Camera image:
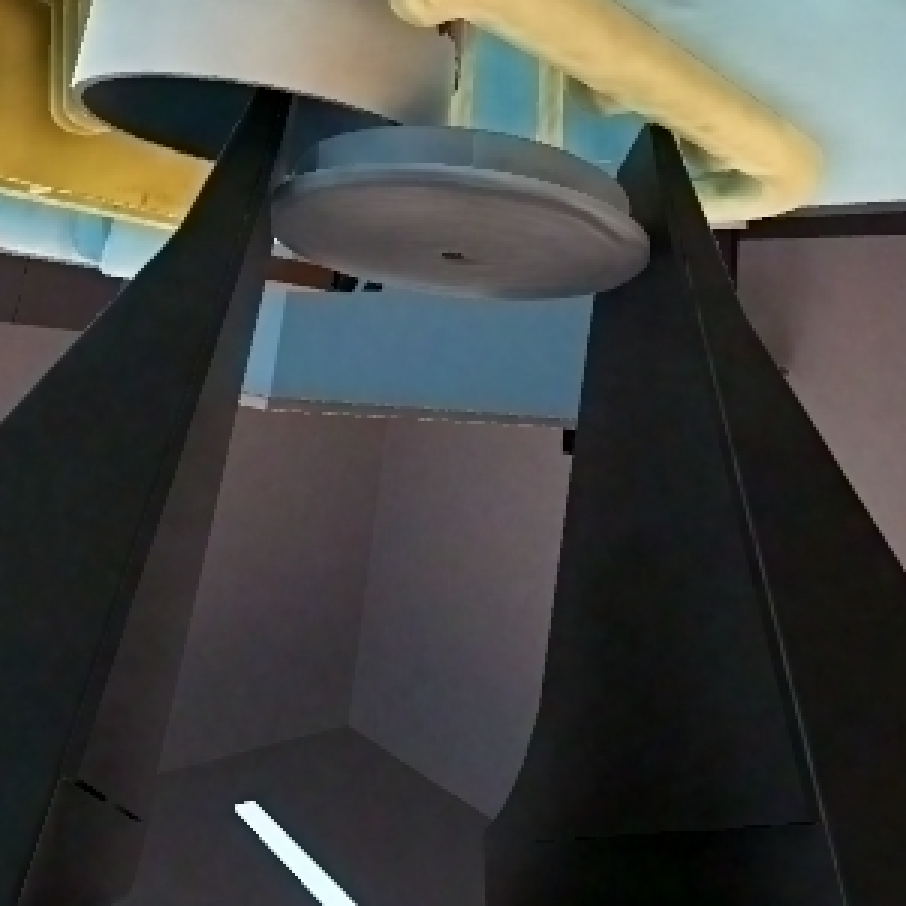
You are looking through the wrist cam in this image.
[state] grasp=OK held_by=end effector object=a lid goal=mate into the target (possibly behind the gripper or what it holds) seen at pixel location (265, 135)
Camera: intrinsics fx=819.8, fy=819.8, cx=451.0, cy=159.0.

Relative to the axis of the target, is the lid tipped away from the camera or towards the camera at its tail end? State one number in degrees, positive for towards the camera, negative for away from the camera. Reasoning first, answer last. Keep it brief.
If it were straight, the lid would be seen about 78° from end-on
It's seen about 70° from end-on
Its tail end leans 78 - 70 = 8° towards the camera, so its leading end points away from the camera
Answer: 8
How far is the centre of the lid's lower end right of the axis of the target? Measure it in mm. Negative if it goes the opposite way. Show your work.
Leading end at x=460, y=197, target at x=265, y=135
Gap along the axis ≈ 4.2 mm
Pushed straight in, it lands at x=464, y=164
Its miss has a component of 201.2 px right
Scale that way ≈ 8.1 px/mm
Offset = 201.2 / 8.1 = 24.8 mm
Answer: 24.8
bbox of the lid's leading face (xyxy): [294, 124, 629, 248]
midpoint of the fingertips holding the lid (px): x=478, y=121
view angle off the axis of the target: 76 degrees
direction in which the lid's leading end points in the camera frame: [0.11, -0.91, 0.39]
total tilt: 9 degrees
